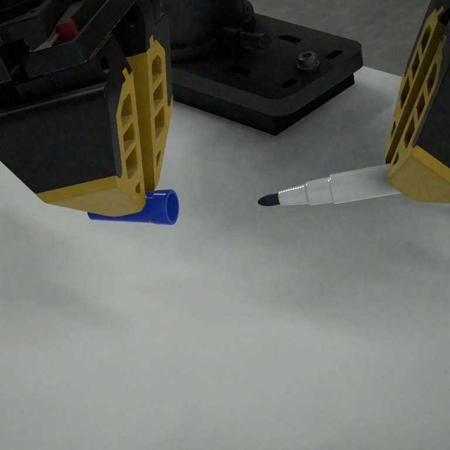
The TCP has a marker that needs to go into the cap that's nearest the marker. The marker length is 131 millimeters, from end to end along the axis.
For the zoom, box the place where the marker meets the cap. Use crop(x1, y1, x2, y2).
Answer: crop(120, 40, 350, 270)
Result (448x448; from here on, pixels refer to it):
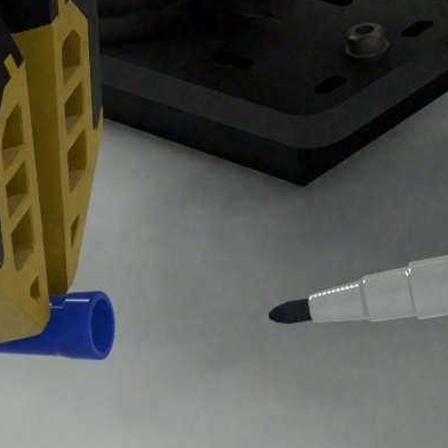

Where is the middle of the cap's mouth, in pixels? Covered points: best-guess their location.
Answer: [102, 325]

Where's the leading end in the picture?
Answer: [268, 316]

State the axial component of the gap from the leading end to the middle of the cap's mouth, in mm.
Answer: 34 mm

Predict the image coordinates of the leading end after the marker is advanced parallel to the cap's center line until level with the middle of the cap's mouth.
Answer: [112, 317]

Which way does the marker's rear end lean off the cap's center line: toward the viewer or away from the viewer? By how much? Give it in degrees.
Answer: Away, 12 degrees

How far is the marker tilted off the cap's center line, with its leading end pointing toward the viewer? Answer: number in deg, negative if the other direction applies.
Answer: 12

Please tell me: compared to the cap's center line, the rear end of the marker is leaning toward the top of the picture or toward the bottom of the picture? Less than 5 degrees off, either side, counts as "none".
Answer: Up

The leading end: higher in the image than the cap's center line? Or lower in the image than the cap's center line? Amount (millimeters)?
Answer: Higher, 2 mm

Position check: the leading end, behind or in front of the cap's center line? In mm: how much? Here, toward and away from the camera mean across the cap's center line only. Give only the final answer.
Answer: Behind, 5 mm

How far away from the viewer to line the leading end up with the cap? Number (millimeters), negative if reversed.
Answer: -5
